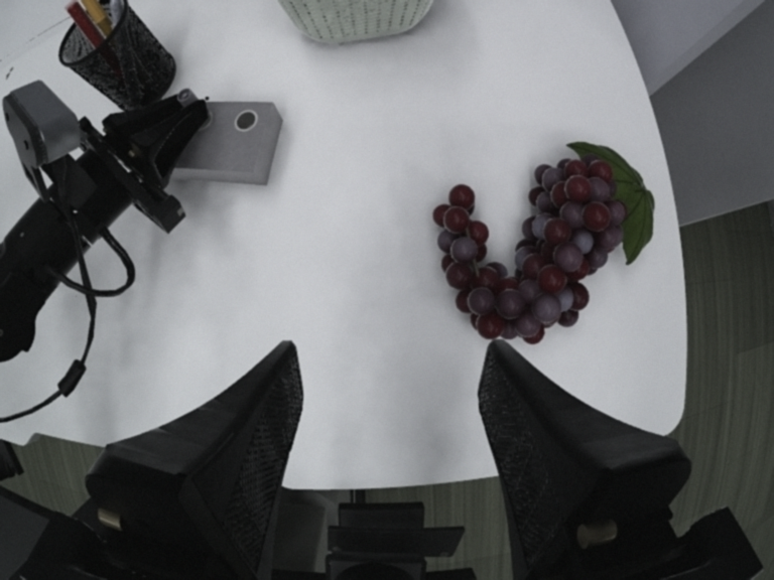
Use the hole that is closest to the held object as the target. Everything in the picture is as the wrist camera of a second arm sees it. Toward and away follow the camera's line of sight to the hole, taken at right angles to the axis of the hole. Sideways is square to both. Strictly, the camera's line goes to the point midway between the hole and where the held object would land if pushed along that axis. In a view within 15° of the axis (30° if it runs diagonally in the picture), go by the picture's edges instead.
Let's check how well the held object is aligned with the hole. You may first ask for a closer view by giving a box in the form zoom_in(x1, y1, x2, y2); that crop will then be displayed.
zoom_in(140, 60, 250, 170)
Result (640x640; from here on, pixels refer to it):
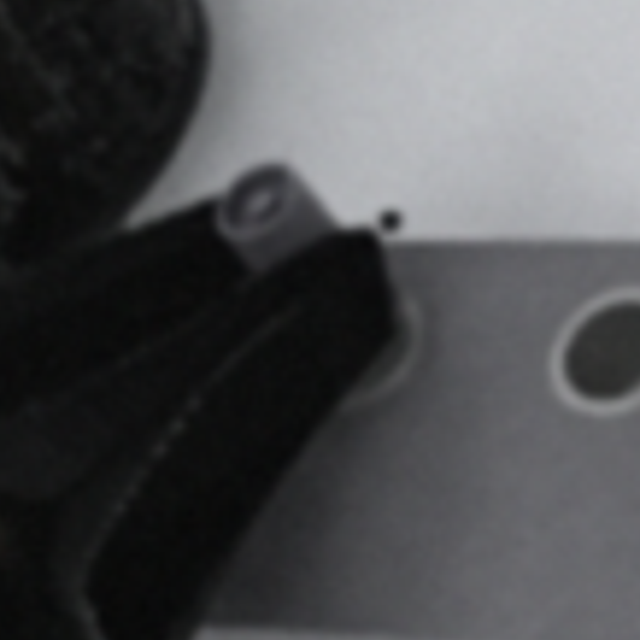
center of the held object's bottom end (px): (360, 322)
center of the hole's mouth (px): (361, 347)
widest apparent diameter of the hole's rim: 113 px
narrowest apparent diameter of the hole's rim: 80 px
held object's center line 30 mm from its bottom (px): (275, 222)
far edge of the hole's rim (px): (334, 319)
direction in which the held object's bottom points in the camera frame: [-0.03, 0.06, 1.00]
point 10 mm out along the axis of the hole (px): (333, 317)
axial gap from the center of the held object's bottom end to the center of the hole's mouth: 5.0 mm
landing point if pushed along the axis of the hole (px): (374, 337)
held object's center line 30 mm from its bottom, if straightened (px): (269, 225)
